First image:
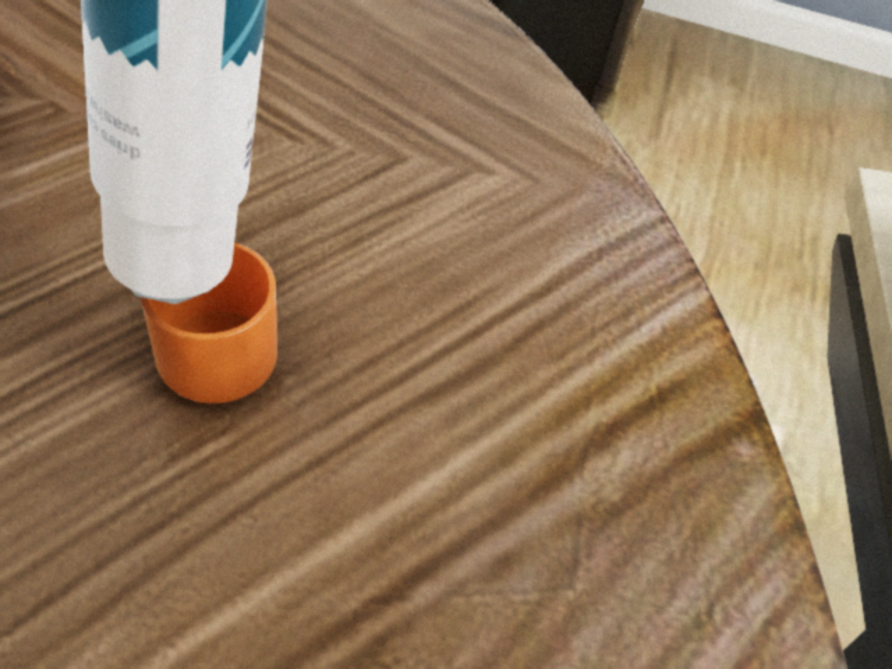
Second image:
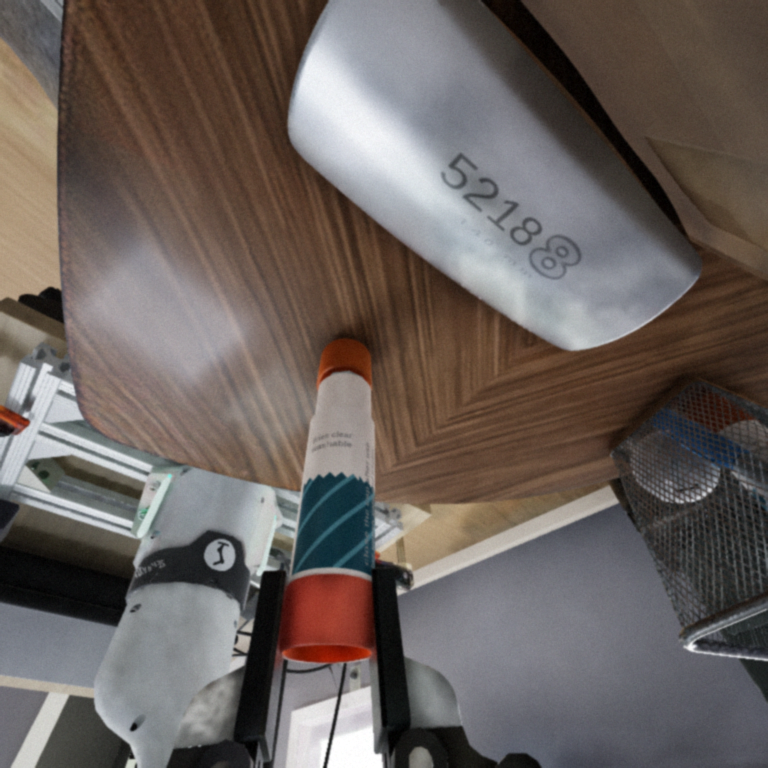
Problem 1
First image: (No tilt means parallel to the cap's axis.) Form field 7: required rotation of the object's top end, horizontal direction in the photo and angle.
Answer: Left, 8°
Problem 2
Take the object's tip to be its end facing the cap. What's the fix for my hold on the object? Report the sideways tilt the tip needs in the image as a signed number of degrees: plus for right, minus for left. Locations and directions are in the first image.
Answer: 8°
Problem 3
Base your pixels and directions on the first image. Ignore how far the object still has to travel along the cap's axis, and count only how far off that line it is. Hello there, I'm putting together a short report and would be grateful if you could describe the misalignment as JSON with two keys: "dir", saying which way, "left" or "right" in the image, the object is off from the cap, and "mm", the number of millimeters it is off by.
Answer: {"dir": "left", "mm": 6.9}
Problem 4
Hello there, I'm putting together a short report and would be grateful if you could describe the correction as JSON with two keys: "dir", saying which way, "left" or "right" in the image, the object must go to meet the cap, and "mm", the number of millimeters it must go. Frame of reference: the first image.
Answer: {"dir": "right", "mm": 6.9}
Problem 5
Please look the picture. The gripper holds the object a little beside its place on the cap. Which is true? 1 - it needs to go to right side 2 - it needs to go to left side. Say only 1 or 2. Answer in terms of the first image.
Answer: 1
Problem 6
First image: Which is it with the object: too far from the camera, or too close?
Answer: Too close to the camera, 0.6 mm.
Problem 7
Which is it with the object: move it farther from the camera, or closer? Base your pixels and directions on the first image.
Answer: Move it farther from the camera, 0.6 mm.
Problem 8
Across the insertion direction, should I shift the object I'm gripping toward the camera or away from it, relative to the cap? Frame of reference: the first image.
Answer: I should shift it away from the camera.
